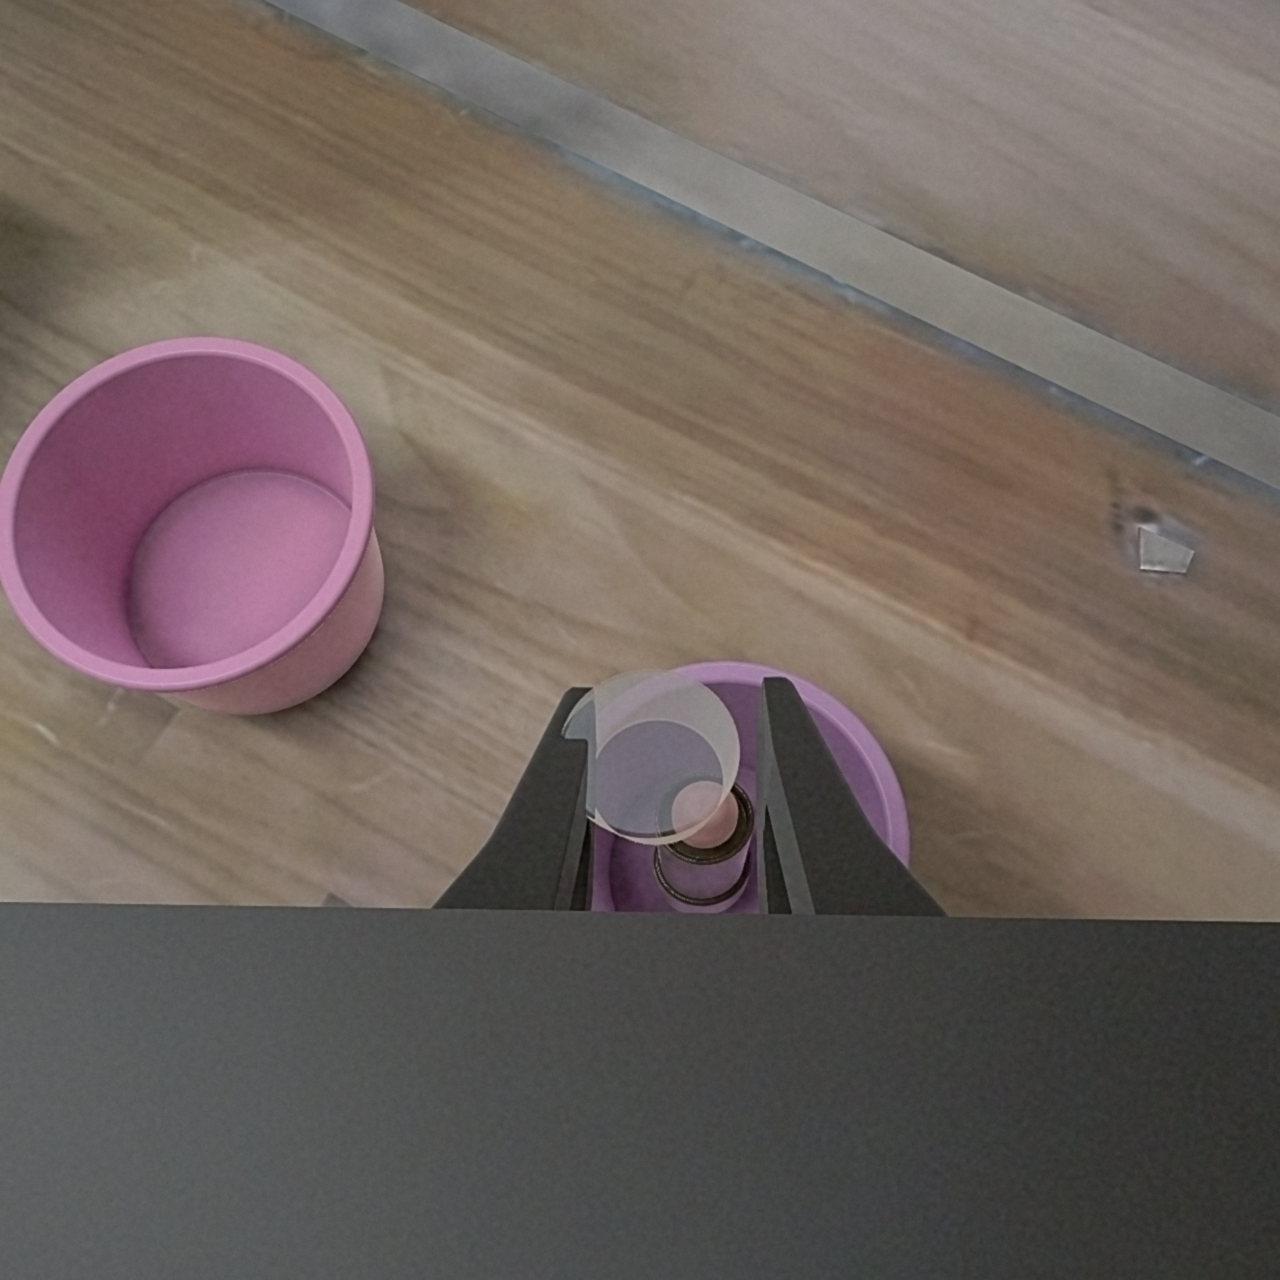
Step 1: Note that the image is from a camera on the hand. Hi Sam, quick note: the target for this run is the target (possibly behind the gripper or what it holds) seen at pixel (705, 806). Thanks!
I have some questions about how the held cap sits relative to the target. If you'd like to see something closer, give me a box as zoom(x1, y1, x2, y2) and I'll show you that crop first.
zoom(560, 670, 790, 900)
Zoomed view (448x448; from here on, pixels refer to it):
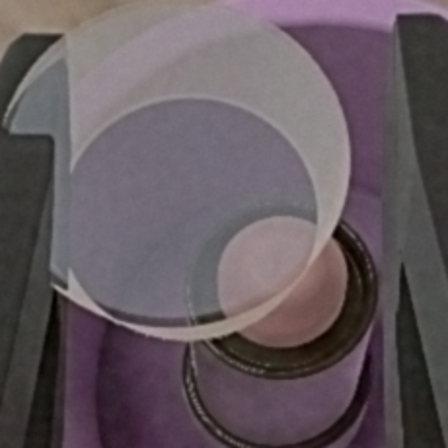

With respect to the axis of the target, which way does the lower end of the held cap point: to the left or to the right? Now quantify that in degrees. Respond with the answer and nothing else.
0 degrees

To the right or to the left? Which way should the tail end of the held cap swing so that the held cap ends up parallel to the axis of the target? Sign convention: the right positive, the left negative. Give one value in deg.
0

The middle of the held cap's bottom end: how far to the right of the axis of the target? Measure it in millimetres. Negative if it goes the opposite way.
-7

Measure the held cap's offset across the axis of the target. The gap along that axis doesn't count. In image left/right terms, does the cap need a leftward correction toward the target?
No
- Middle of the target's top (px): (282, 265)

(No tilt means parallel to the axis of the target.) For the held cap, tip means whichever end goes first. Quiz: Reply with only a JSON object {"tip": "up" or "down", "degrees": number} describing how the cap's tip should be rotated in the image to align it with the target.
{"tip": "down", "degrees": 9}

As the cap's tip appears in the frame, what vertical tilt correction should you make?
Tip tilted down
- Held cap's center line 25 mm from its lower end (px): (188, 197)
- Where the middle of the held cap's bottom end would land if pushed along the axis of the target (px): (189, 233)
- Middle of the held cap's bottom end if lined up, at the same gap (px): (284, 251)
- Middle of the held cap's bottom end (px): (188, 218)

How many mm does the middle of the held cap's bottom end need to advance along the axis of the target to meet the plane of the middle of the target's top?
Hard to tell from nearly end-on: about 0 to 16 mm. A look from the side would settle it.
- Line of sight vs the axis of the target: 11 degrees

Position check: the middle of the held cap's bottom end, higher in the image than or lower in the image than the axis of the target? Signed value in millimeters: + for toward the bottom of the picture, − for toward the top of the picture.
-3

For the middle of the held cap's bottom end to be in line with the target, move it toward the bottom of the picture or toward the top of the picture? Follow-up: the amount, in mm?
3 mm down
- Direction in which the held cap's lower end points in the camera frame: [0.01, 0.16, 0.99]
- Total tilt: 9 degrees
